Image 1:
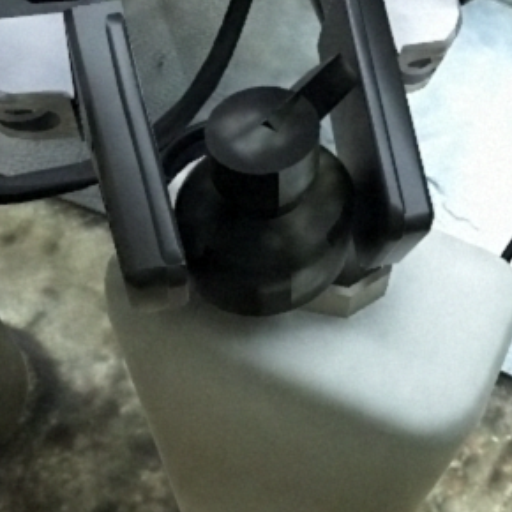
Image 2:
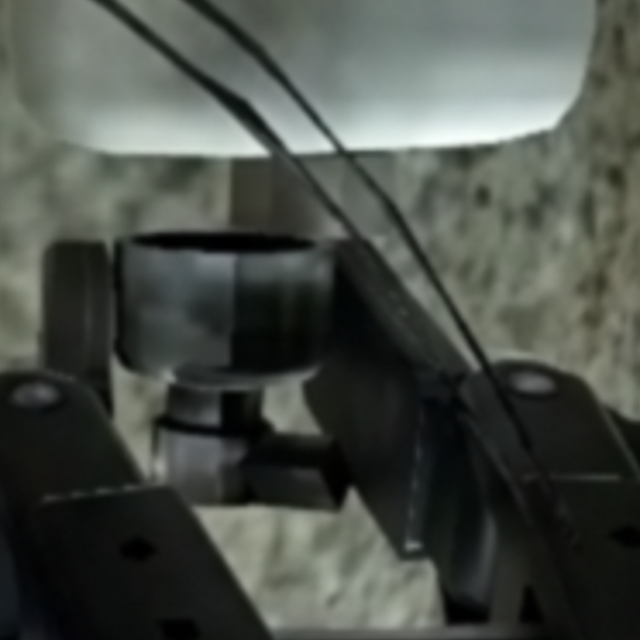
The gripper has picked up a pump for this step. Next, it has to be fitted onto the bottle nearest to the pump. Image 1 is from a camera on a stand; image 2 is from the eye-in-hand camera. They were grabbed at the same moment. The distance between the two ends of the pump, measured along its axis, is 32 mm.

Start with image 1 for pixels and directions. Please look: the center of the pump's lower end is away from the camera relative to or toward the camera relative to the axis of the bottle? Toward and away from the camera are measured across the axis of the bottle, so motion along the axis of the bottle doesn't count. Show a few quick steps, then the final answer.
Image 1: leading end at (268, 246), bottle at (337, 239)
Image 2: leading end at (223, 237), bottle at (313, 226)
Let g be the gap along the axis, d the offset away from image 1's camera, and s the offset to the right in image 1
s ≈ -10.3 mm
In image 1 it looks -2.3 mm out along the axis: 0.48 g + 0.87 d + 0.07 s = -2.3
In image 2 it looks 1.7 mm out along the axis: 0.99 g + 0.11 d - 0.06 s = 1.7
Solving: g = 1.4 mm, d = -2.6 mm
Answer: toward

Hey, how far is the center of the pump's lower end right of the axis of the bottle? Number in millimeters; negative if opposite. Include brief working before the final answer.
Leading end at (268, 246), bottle at (337, 239)
Gap along the axis ≈ 1.3 mm
Pushed straight on, it lands at (268, 250)
Its miss has a component of 67.8 px left
Scale that way ≈ 6.56 px/mm
Offset = 67.8 / 6.56 = 10.3 mm
Answer: -10.3
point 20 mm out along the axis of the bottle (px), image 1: (347, 170)
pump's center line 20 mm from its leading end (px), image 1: (266, 175)
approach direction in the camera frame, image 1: [-0.21, 0.51, 0.84]
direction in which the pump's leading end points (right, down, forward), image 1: [-0.19, 0.50, 0.84]
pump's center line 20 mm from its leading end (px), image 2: (213, 405)
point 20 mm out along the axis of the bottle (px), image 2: (305, 393)
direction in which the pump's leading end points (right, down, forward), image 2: [0.04, -0.99, -0.13]
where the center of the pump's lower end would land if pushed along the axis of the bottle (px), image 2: (223, 225)

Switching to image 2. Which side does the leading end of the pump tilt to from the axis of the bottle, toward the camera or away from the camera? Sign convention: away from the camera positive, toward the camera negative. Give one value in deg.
0

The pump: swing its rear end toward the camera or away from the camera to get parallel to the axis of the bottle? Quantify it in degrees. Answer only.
0°

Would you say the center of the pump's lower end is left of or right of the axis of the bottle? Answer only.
left

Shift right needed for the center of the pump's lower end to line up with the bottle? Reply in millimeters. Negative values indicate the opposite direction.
+10.2

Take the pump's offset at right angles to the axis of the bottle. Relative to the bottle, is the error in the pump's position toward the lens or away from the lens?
Toward the lens

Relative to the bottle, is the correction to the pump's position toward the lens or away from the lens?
Away from the lens
